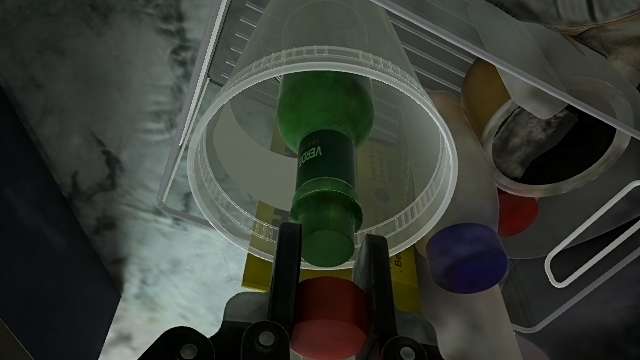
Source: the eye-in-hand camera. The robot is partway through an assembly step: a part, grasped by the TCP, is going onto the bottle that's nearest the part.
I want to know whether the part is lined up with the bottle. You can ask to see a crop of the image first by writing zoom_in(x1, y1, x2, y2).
zoom_in(230, 150, 440, 360)
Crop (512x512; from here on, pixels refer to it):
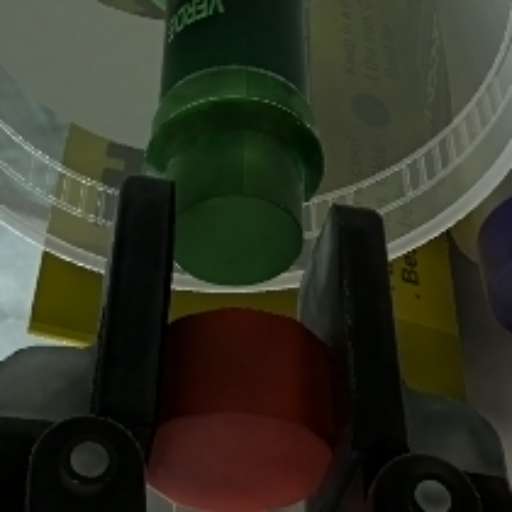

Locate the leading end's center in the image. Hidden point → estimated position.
(235, 363)

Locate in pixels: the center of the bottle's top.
(234, 242)

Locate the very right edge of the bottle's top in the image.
(304, 243)

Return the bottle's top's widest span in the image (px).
139 px

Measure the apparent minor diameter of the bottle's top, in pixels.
92 px

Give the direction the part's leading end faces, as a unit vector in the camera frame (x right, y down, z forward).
[0.01, -0.66, 0.75]

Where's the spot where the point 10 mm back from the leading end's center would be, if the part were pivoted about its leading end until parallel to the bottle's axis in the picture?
(235, 432)

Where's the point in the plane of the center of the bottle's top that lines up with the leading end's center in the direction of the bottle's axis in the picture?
(236, 208)

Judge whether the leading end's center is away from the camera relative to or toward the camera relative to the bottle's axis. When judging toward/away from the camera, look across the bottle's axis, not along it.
Toward

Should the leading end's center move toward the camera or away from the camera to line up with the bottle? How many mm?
Away, 7 mm
